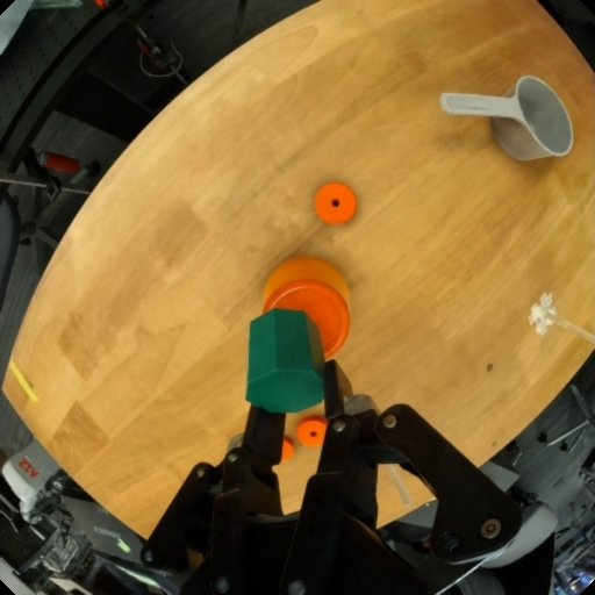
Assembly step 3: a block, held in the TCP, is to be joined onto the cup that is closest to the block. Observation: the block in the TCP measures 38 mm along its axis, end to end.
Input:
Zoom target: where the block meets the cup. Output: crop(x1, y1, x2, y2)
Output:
crop(190, 240, 400, 450)
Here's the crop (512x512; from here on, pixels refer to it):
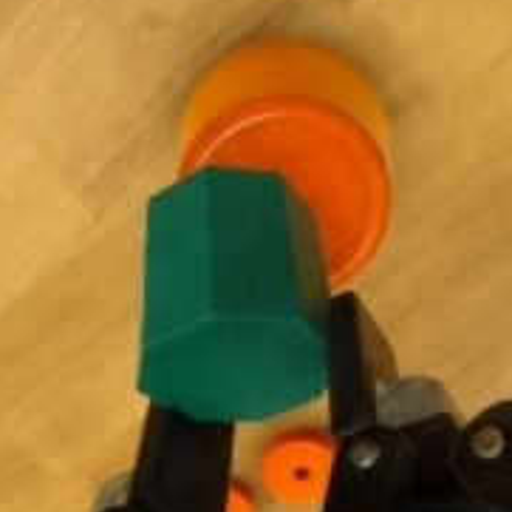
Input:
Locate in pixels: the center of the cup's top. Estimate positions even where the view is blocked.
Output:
[283, 208]
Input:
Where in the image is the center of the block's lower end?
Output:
[227, 229]
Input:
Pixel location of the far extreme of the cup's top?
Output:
[268, 301]
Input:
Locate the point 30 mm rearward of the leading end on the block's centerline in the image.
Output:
[235, 340]
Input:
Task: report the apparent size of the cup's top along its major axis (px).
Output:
202 px
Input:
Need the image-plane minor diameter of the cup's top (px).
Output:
193 px
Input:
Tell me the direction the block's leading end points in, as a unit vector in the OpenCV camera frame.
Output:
[-0.09, -0.63, 0.77]
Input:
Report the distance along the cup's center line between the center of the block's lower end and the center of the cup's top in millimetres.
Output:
22.9 mm
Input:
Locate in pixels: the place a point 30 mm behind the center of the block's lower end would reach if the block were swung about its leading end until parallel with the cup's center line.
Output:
[213, 281]
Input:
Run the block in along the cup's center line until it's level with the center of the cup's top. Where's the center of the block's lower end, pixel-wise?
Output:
[235, 200]
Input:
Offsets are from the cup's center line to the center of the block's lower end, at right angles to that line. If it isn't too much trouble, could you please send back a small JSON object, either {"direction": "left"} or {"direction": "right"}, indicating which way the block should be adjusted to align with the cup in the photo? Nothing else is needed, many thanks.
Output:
{"direction": "right"}
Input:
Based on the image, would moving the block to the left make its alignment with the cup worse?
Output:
Yes
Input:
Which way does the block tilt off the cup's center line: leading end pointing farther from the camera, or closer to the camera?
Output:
Closer
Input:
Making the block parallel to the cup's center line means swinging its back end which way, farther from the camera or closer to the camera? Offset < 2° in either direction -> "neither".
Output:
Closer
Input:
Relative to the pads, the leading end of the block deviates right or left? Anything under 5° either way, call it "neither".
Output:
neither
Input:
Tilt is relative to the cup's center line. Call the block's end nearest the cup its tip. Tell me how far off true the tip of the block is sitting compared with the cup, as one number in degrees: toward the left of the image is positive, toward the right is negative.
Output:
10.6°
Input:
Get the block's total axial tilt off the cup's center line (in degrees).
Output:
29.0°
